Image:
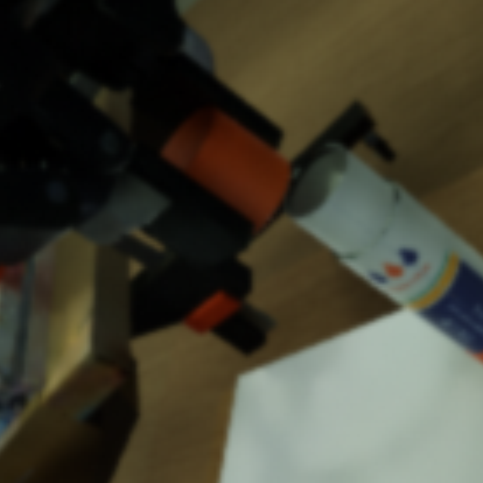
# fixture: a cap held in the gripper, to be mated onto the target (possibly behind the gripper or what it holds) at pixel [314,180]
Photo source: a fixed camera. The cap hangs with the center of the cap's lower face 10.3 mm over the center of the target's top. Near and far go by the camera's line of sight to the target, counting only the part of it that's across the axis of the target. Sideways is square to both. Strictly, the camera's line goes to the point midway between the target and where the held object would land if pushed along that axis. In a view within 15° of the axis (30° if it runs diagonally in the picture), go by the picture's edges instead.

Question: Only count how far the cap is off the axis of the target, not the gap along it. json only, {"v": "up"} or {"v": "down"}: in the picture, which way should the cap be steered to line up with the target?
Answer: {"v": "up"}
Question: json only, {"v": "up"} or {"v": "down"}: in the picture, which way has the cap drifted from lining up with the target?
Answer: {"v": "down"}
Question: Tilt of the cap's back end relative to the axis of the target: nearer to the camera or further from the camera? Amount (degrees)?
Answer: 2.0 degrees further
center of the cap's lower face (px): [255, 200]
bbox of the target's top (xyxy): [283, 144, 347, 217]
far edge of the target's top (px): [297, 169]
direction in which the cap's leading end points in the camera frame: [0.73, 0.47, 0.50]
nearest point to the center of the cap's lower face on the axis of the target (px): [287, 159]
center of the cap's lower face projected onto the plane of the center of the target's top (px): [283, 220]
